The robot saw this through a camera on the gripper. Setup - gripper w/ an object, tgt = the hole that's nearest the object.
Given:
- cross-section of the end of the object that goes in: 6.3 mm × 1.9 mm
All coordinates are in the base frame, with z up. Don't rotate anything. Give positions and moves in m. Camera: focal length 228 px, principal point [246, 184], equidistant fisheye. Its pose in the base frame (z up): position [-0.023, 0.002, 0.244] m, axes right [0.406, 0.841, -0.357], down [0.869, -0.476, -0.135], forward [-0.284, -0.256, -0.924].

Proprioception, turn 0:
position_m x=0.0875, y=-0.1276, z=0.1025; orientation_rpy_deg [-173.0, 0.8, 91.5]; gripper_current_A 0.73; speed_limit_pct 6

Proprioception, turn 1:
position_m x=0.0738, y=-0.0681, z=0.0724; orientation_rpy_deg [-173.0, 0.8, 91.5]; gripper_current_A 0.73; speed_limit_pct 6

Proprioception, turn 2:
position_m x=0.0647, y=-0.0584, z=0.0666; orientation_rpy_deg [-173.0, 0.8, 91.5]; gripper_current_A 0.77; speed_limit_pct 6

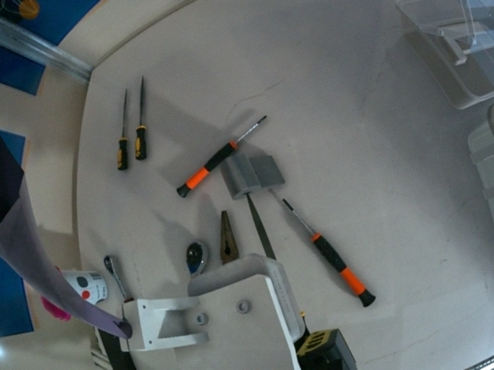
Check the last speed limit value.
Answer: 6%
